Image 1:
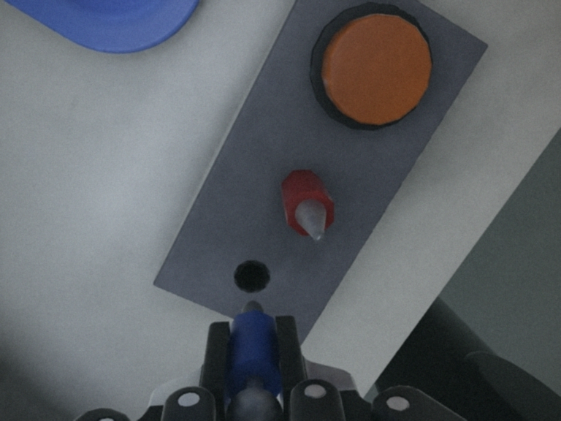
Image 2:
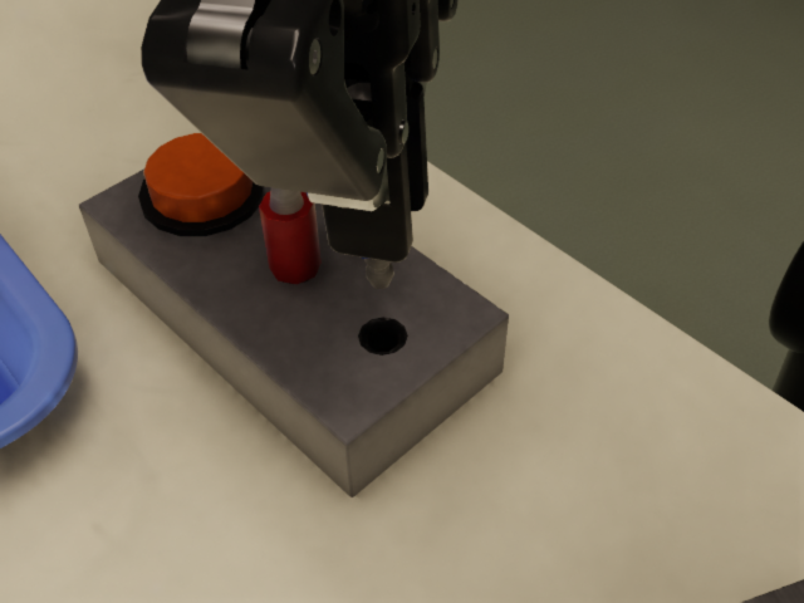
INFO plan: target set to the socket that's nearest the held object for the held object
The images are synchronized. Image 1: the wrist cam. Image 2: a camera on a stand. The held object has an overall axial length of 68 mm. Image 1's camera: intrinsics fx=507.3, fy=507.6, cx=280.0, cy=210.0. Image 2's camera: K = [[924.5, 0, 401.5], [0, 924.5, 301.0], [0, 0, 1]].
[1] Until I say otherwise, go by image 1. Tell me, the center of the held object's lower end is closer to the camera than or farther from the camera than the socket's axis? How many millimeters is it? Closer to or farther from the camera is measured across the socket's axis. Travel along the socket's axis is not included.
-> farther, 0.1 mm
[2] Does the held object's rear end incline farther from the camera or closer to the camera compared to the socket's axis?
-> closer
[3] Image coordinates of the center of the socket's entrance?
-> (252, 276)
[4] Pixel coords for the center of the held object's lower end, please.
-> (252, 306)
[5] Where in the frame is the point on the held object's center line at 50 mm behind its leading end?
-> (254, 393)
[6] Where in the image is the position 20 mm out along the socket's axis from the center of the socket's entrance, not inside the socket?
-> (252, 301)
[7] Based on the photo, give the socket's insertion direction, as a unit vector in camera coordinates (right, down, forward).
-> [-0.07, -0.33, 0.94]
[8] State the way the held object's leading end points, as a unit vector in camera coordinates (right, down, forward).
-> [-0.06, -0.30, 0.95]
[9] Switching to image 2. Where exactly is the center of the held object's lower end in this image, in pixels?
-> (380, 283)
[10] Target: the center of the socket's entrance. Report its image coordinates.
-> (382, 335)
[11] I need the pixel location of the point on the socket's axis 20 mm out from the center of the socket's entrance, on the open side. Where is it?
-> (381, 292)
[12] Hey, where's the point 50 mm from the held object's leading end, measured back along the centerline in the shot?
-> (367, 146)
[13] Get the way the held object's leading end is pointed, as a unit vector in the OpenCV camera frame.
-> [0.05, 0.67, 0.74]
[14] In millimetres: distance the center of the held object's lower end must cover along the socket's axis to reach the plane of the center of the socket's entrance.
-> 23.7 mm
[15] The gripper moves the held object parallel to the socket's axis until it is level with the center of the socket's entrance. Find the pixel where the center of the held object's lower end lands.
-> (383, 336)
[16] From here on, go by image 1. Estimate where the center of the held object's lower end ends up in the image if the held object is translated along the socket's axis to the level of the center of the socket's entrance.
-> (251, 277)
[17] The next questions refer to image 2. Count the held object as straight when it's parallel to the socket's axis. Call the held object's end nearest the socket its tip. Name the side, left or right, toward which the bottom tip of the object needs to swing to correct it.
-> left
